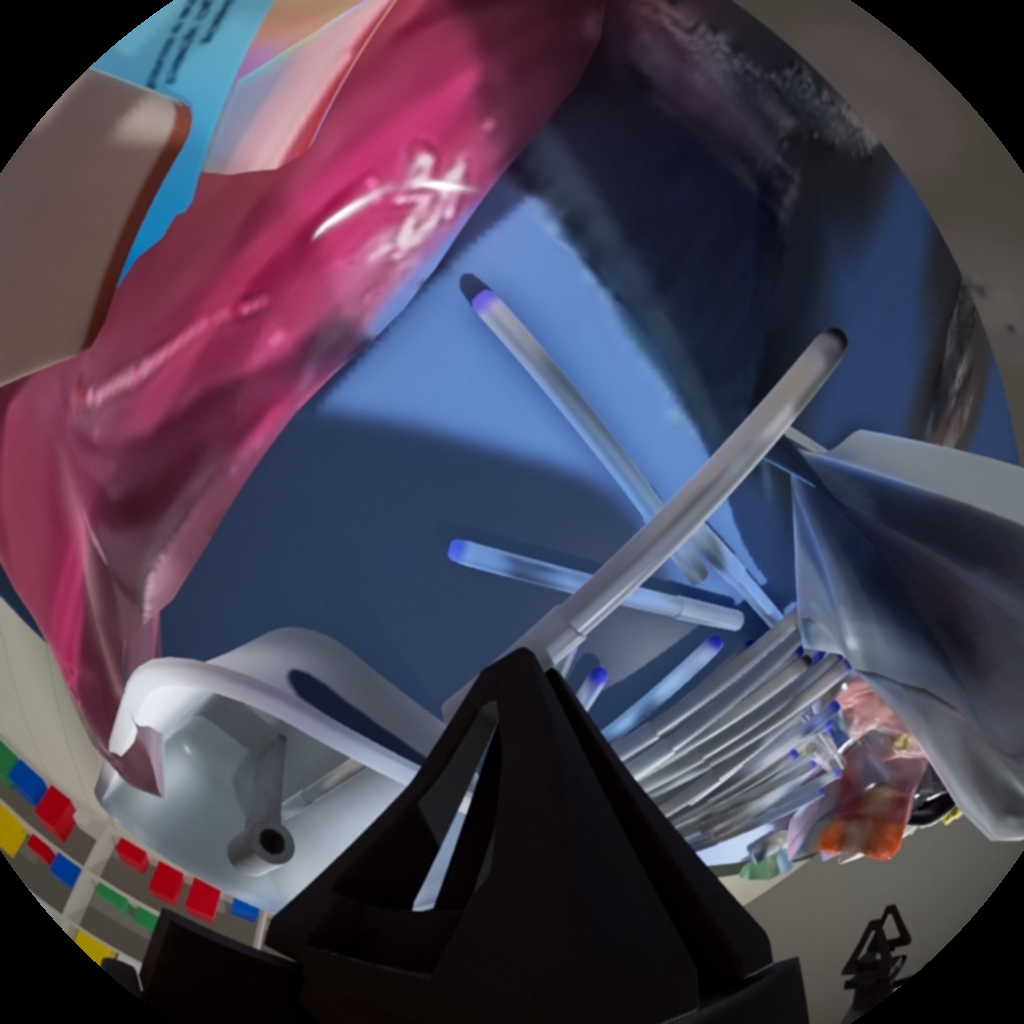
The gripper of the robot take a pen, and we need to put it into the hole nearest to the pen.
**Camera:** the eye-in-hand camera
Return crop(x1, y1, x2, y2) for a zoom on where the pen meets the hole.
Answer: crop(110, 510, 570, 970)
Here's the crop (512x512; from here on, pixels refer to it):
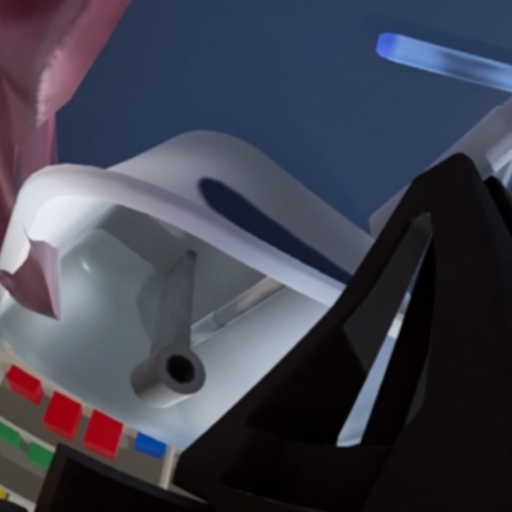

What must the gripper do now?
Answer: Shift the pen 2.0 mm right and 4.6 mm toward the top of the picture. Then push it straight in.
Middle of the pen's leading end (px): (381, 234)
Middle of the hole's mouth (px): (180, 369)
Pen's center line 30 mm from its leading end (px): (472, 159)
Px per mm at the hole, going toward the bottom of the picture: 2.0
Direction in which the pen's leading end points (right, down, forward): [-0.70, 0.70, 0.14]
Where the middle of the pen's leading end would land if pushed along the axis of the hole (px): (172, 374)
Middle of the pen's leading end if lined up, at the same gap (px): (389, 227)
